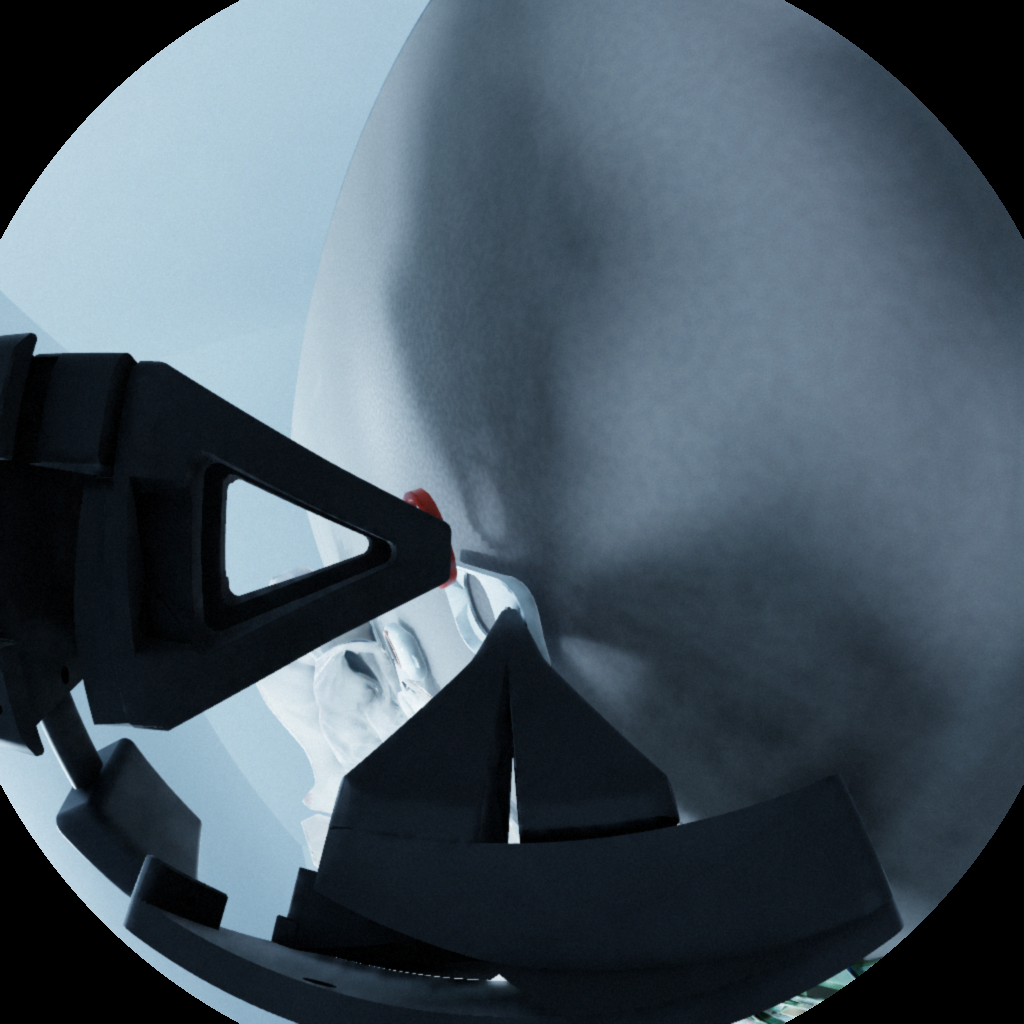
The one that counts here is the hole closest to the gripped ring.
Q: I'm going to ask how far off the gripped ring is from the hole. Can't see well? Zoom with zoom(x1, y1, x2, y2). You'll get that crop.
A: zoom(180, 170, 790, 780)
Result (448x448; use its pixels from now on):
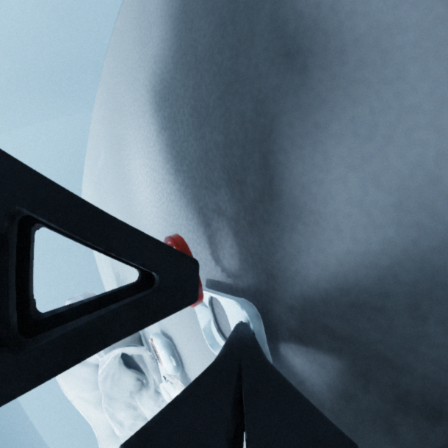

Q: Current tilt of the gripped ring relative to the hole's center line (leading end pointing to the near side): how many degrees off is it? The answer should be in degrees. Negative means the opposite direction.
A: 0

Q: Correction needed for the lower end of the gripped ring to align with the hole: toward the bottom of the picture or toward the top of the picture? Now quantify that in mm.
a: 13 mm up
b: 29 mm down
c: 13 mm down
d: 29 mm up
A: b

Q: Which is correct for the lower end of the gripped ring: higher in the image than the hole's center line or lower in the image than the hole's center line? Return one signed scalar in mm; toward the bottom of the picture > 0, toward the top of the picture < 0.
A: -29

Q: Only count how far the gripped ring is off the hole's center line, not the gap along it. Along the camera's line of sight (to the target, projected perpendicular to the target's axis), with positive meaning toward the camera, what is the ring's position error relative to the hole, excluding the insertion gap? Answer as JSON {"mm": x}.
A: {"mm": 13}

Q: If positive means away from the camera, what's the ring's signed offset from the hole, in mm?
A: -13 mm

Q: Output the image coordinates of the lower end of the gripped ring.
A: (187, 269)

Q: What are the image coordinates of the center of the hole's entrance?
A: (223, 331)

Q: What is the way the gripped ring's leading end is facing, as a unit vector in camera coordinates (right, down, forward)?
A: [0.80, -0.31, 0.51]

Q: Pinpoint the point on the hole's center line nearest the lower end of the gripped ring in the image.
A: (206, 340)

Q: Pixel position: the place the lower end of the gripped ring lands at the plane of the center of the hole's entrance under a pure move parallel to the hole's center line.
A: (207, 262)
